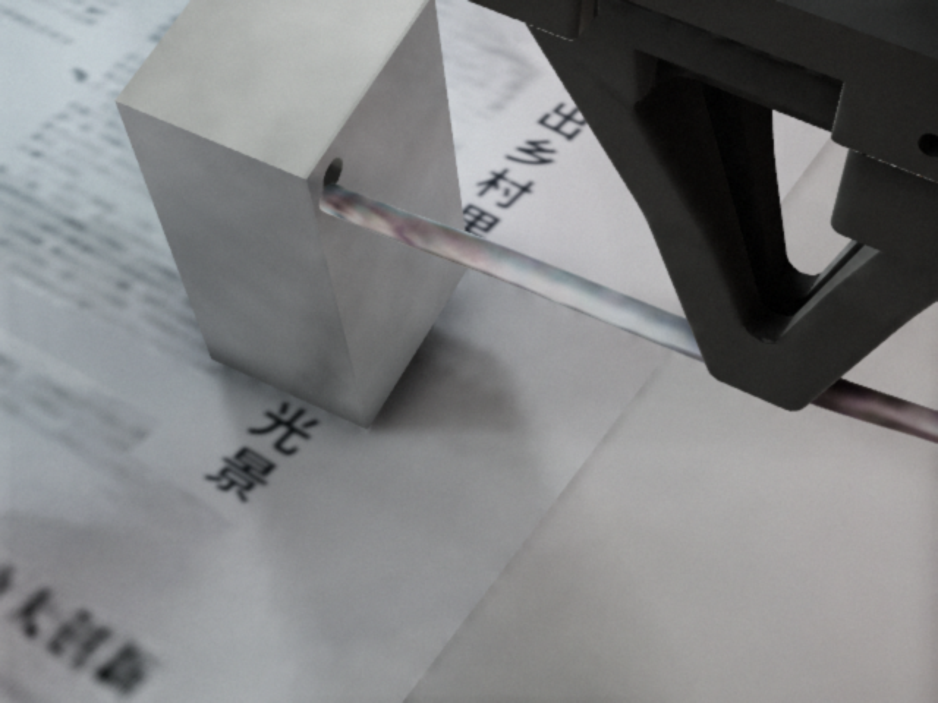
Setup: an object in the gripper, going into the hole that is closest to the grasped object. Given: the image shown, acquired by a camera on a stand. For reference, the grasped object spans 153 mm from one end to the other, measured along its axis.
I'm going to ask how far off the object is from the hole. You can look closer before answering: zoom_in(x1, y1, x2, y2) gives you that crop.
zoom_in(260, 120, 460, 320)
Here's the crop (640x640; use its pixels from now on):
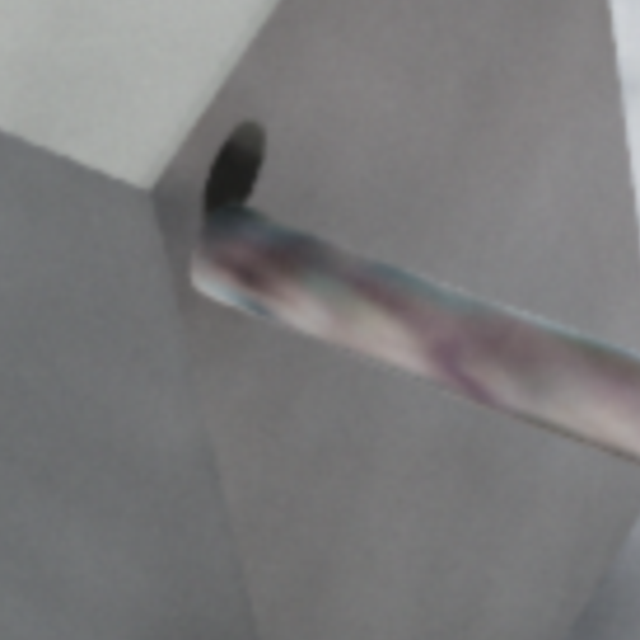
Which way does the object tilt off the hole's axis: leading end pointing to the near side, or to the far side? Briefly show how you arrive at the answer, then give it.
If it were straight, the object would be seen about 67° from end-on
It's seen about 64° from end-on
Its tail end leans 67 - 64 = 3° to the near side, so its leading end points to the far side
Answer: Far side
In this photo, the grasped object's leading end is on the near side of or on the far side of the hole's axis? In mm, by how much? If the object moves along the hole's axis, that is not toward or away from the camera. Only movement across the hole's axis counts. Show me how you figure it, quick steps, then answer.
Leading end at (215, 246), hole at (234, 174)
Gap along the axis ≈ 1.3 mm
Pushed straight in, it lands at (192, 236)
Its miss has a component of 15.3 px to the near side
Scale that way ≈ 7.9 px/mm
Offset = 15.3 / 7.9 = 1.9 mm
Answer: Near side, 1.9 mm
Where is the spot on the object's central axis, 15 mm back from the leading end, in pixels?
(479, 345)
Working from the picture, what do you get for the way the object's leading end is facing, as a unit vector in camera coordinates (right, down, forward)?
[-0.87, -0.34, 0.34]
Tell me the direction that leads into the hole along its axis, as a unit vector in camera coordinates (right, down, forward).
[-0.88, -0.38, 0.29]
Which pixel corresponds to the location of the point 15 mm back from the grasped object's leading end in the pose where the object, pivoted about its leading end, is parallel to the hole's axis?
(480, 357)
